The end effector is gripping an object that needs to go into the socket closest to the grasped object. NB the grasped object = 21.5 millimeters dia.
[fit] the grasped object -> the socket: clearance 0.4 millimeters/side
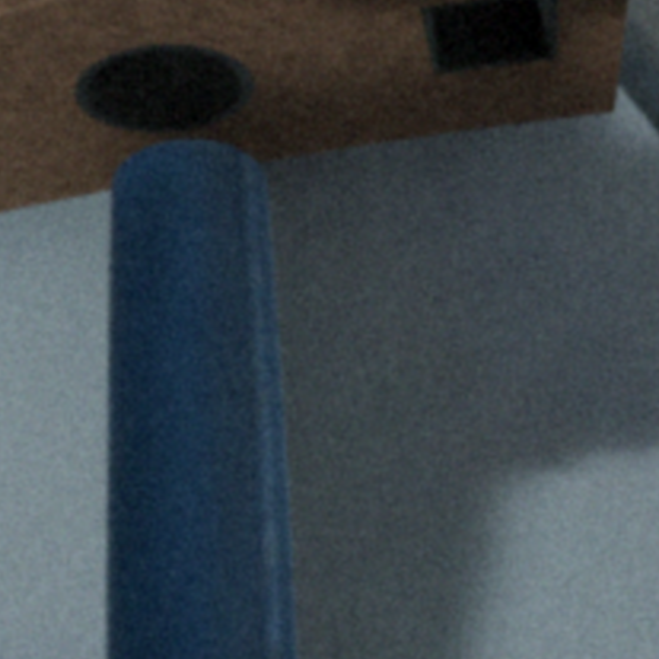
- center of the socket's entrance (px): [164, 91]
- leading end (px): [189, 186]
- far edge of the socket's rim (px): [167, 127]
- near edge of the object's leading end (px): [187, 137]
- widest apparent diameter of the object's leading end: 156 px
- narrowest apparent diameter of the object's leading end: 92 px
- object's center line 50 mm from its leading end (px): [198, 537]
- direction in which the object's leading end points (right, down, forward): [-0.01, -0.92, 0.38]

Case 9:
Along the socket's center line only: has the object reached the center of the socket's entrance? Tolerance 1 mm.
no
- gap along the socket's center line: 1.4 cm
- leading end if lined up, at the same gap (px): [169, 181]
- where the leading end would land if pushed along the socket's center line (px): [184, 96]

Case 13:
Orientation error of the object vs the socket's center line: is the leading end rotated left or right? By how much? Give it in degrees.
right, 1°

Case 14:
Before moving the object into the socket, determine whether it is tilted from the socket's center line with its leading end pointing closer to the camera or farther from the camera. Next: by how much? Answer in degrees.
farther, 12°

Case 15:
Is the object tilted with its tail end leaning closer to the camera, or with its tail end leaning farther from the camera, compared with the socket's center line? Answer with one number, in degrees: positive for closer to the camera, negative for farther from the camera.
12

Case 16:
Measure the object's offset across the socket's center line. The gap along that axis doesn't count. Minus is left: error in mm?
3 mm

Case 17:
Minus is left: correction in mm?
-3 mm

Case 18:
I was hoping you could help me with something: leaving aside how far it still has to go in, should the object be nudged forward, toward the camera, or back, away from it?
forward

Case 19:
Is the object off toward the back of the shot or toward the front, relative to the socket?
Toward the back
